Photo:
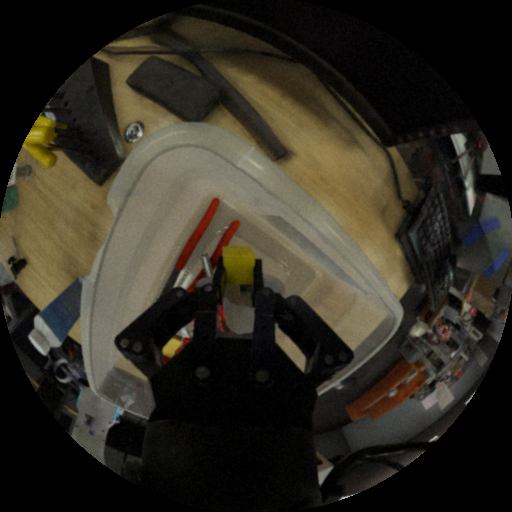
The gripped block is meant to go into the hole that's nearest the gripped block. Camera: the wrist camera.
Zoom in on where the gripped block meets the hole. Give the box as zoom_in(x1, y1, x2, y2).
zoom_in(190, 210, 310, 330)
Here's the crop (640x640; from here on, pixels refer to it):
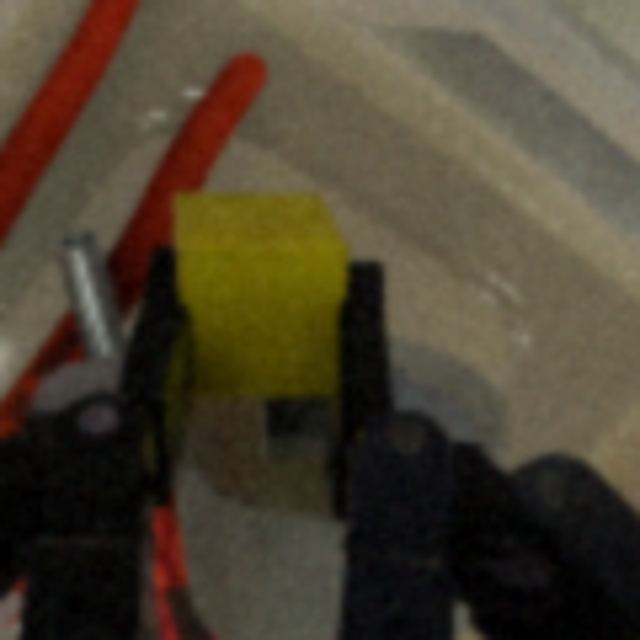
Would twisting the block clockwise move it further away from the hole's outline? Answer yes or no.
No
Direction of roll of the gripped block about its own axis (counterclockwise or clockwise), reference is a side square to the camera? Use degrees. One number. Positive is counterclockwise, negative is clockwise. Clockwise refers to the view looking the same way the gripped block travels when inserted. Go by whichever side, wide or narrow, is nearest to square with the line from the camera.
8
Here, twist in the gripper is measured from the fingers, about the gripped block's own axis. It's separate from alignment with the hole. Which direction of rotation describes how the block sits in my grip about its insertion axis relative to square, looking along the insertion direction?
Counterclockwise
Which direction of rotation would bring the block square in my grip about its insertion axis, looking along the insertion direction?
Clockwise
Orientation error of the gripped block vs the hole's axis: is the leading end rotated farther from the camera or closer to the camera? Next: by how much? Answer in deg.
Closer, 1°
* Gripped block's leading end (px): (249,359)
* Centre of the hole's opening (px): (337,410)
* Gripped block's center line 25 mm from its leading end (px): (257,219)
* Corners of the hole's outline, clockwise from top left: (262,374), (402,368), (423,450), (262,458)
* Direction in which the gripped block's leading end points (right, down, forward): [-0.09, 0.93, 0.37]
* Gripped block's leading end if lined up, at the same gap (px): (337,357)
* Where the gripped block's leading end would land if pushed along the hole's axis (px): (253,411)
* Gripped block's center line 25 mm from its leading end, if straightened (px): (242,219)
